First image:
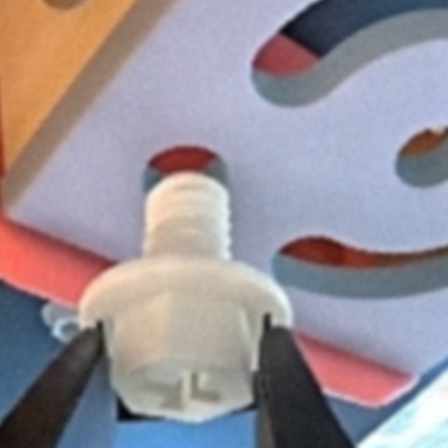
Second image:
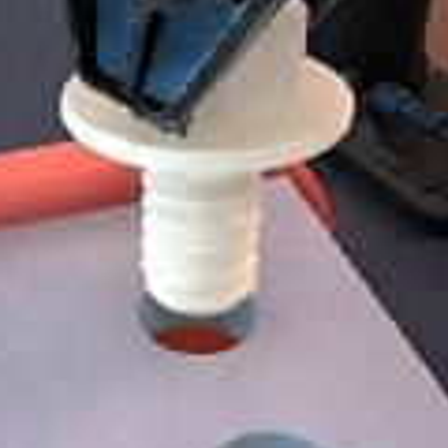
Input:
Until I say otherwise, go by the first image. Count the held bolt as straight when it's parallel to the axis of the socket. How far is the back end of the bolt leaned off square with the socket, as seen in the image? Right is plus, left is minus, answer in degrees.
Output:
-7°
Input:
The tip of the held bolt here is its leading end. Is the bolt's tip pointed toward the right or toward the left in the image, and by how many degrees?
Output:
Toward the right, 7°
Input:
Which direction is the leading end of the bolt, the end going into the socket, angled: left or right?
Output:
right
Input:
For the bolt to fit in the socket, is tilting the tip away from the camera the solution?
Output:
Yes
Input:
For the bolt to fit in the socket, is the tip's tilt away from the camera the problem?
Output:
No
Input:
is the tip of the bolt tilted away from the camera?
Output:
no
